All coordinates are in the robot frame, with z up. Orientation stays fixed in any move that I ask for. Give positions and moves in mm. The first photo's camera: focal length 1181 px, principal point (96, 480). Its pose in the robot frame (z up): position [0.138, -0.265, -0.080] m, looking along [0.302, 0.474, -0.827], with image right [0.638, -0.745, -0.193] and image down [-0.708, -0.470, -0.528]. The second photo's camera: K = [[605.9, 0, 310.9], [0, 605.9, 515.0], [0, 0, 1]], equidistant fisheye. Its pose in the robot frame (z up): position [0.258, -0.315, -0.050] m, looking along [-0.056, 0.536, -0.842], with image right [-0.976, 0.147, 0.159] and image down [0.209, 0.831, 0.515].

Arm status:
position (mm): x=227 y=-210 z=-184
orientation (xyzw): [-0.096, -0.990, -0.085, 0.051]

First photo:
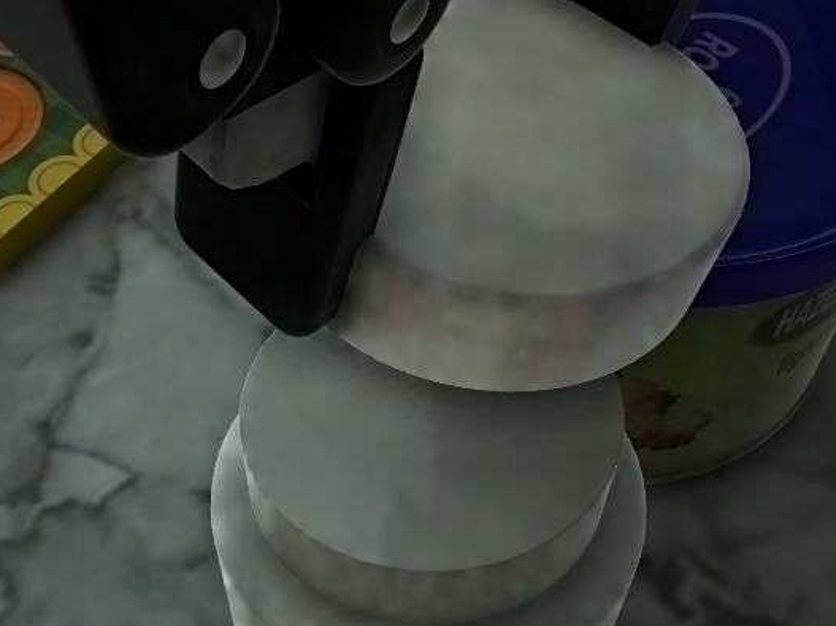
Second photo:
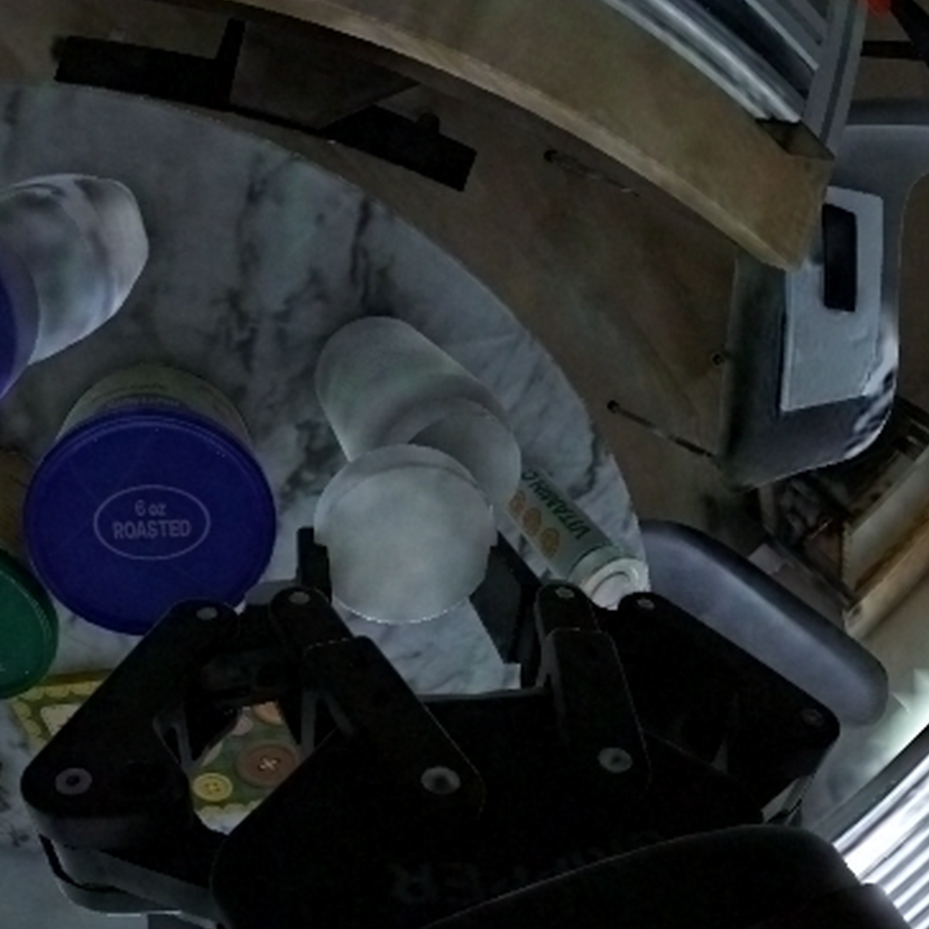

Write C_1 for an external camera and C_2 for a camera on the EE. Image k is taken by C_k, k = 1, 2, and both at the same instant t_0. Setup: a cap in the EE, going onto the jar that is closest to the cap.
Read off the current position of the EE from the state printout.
x=227 y=-210 z=-184

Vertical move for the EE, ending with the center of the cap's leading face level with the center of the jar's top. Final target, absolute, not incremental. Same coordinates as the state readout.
x=227 y=-210 z=-192

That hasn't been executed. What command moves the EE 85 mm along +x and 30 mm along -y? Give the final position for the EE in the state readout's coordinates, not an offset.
x=312 y=-240 z=-184
